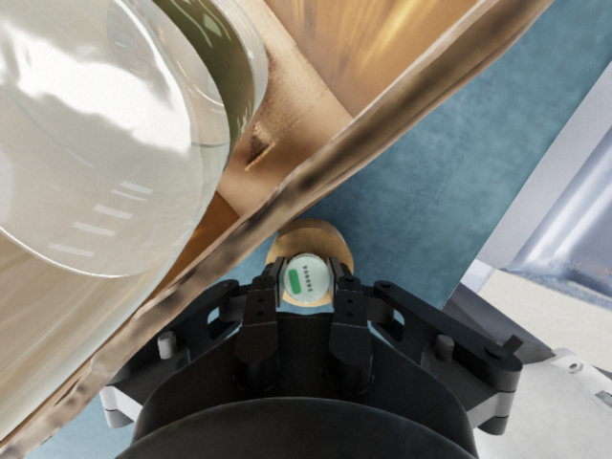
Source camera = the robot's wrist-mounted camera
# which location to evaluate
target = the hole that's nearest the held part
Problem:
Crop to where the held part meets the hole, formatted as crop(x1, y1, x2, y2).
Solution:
crop(250, 230, 350, 330)
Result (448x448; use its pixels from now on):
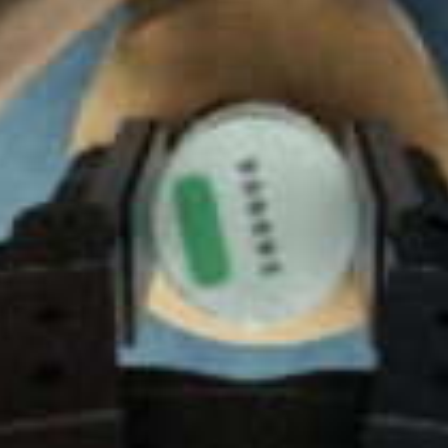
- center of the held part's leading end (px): (255, 198)
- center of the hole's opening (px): (267, 179)
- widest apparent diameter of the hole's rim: 200 px
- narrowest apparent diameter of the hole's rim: 180 px
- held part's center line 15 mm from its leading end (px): (254, 213)
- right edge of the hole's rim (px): (367, 177)
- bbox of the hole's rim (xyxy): [167, 86, 367, 266]
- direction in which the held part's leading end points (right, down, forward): [0.02, 0.07, 1.00]
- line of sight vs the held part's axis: 9°
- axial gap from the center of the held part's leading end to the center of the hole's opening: 7 mm
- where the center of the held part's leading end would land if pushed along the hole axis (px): (255, 178)
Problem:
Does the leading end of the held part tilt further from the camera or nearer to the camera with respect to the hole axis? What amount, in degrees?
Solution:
21° further
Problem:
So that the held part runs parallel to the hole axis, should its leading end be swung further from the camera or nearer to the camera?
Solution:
nearer
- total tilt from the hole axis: 21°
